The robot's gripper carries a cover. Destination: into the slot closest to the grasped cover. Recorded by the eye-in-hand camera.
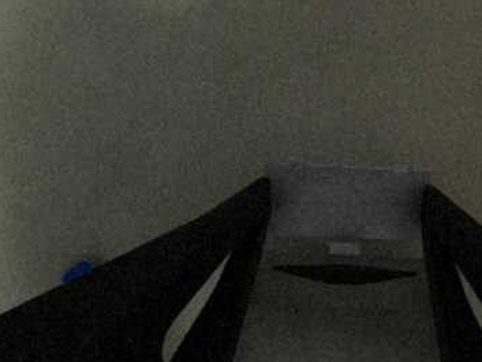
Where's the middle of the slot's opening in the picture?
x=344, y=274
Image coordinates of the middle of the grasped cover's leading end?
x=344, y=249
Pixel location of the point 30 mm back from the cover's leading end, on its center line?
x=346, y=183
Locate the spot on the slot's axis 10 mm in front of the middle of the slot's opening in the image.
x=345, y=255
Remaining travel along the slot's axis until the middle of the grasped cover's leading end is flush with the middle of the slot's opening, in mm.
21 mm
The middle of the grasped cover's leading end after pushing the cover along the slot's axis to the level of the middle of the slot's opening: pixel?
x=342, y=293
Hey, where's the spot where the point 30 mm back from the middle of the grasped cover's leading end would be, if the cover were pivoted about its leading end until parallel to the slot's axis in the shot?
x=347, y=179
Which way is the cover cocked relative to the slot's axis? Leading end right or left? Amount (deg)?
0 degrees
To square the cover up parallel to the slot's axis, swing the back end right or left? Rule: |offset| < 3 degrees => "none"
none
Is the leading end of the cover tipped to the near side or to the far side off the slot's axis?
far side
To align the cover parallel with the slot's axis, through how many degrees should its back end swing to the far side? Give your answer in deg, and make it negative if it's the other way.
5
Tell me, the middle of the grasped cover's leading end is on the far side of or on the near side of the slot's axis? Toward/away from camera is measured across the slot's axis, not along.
near side
